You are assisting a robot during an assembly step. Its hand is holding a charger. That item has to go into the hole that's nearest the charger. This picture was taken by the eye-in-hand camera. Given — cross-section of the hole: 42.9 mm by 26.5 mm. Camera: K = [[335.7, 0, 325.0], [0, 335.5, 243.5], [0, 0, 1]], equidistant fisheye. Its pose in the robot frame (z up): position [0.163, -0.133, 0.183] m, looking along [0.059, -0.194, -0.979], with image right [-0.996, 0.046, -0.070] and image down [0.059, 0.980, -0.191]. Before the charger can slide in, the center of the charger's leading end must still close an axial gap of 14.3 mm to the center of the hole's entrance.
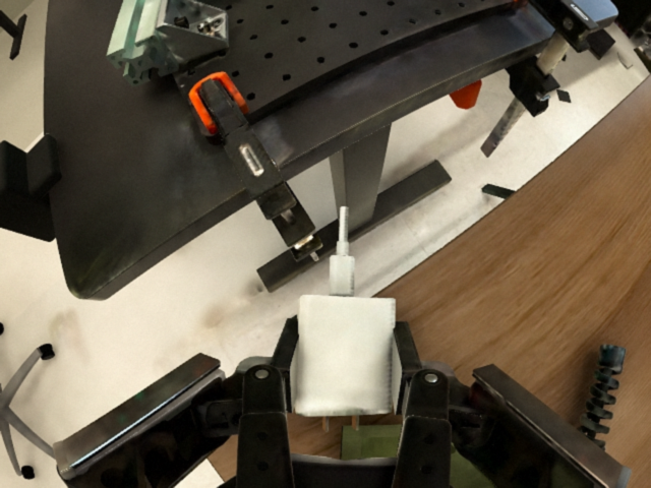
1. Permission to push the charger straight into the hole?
Not yet. Tilt the charger's back end 4° closer to the camera, pivoting on its leading end. Roll it 15° clockwise, as seen from its back end. Move the charger 0.029 m right and 0.015 m farther from the camera. Then push it straight in.

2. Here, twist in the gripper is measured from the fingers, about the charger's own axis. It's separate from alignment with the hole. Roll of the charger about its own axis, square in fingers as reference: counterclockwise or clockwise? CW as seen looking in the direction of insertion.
counterclockwise

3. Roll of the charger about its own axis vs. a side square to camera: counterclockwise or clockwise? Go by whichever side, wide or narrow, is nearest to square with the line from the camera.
counterclockwise

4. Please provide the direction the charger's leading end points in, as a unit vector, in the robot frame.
[0.07, 0.99, 0.07]

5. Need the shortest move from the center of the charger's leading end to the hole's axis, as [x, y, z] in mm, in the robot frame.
[-30.4, 1.6, -12.9]

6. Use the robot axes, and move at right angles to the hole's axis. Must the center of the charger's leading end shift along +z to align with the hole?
no

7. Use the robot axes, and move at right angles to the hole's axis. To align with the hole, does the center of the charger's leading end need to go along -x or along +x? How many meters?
-x, 0.030 m

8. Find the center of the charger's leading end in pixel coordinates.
(340, 429)

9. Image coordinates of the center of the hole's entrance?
(406, 446)

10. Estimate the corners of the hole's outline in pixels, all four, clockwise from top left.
(359, 437), (443, 433), (458, 453), (361, 459)

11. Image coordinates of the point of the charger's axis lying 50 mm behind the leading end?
(344, 313)

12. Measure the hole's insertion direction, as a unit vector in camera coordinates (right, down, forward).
[-0.01, 0.98, -0.19]

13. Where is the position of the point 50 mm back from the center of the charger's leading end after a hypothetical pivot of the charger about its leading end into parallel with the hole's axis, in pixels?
(341, 313)

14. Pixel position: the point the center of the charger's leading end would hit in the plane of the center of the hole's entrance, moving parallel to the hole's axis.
(339, 458)
